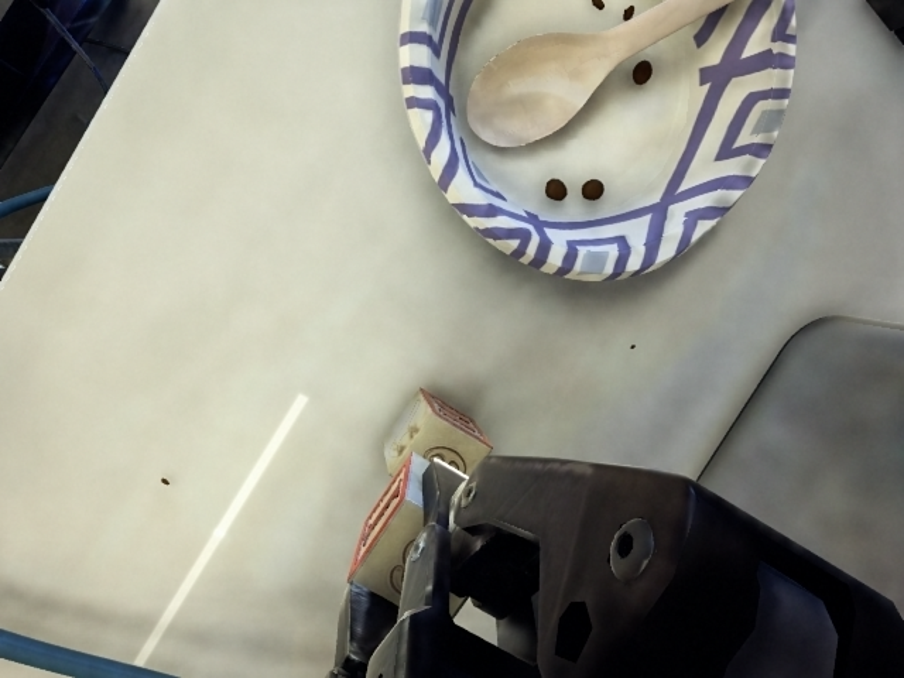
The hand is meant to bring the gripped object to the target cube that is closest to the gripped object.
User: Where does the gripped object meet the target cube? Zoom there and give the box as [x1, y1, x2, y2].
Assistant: [310, 380, 570, 640]
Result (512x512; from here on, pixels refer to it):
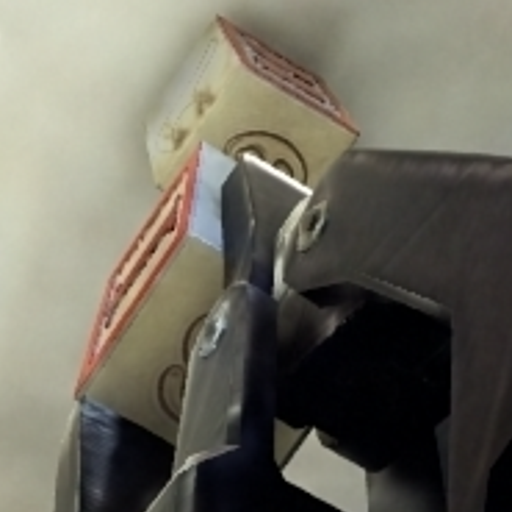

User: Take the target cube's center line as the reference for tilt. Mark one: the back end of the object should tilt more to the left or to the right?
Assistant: right

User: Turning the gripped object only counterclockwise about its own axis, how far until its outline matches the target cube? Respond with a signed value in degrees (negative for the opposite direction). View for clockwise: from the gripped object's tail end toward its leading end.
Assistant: -1

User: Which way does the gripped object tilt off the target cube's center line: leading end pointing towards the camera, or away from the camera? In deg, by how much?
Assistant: 5° away

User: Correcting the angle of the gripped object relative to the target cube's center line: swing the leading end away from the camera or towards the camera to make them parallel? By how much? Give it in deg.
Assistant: 5° towards

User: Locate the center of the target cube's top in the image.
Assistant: [261, 160]

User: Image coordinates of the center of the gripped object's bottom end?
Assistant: [231, 257]

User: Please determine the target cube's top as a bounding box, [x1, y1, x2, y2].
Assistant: [154, 60, 363, 255]

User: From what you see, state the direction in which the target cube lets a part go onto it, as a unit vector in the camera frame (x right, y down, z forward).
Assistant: [-0.21, -0.21, 0.96]

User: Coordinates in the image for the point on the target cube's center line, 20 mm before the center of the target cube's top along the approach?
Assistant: [282, 209]

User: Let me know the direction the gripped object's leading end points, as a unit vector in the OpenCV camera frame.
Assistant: [-0.02, -0.18, 0.98]

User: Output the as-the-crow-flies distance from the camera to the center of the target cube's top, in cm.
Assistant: 20.1 cm

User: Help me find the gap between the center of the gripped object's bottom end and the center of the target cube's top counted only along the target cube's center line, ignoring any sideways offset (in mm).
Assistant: 33.0

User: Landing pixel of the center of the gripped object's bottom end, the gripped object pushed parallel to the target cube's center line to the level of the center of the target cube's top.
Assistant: [204, 167]
